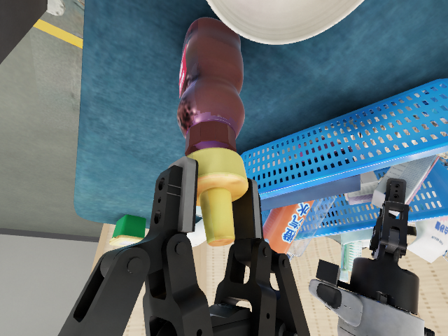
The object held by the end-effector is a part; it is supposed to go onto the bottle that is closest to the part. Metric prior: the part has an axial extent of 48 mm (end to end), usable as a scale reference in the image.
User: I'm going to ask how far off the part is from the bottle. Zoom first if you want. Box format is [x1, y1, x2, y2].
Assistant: [120, 110, 290, 280]
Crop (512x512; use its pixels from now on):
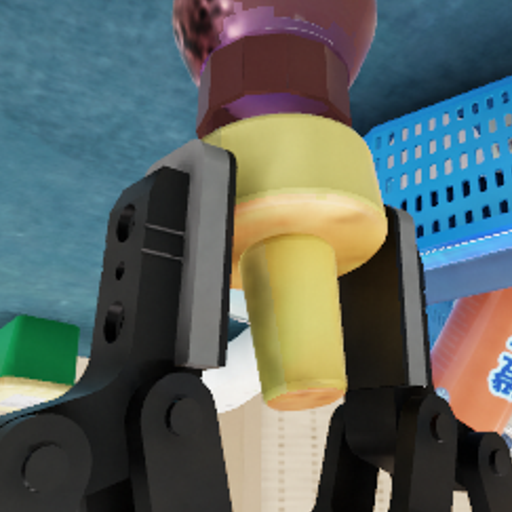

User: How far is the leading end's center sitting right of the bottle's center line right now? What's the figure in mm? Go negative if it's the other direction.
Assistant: -0.1

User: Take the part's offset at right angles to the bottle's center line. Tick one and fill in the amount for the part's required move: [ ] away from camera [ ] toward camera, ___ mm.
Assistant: Away from camera, 4.3 mm

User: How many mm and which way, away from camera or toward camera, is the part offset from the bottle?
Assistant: 4.3 mm toward the camera.

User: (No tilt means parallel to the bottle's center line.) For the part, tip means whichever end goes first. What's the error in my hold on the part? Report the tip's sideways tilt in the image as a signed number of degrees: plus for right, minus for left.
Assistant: -6°

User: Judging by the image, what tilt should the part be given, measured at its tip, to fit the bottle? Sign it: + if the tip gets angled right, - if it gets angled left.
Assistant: 6°
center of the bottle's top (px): (275, 138)
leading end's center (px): (274, 169)
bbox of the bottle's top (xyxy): [197, 88, 352, 178]
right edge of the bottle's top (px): (352, 138)
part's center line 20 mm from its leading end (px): (286, 255)
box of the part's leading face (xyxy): [176, 109, 369, 217]
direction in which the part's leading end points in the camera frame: [-0.14, -0.84, 0.53]
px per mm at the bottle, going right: 4.4

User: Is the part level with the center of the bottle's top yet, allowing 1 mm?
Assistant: no
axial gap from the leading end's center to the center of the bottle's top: 11.2 mm
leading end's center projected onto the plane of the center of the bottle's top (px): (274, 126)
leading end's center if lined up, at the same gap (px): (275, 180)
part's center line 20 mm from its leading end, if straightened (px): (275, 256)
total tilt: 6°
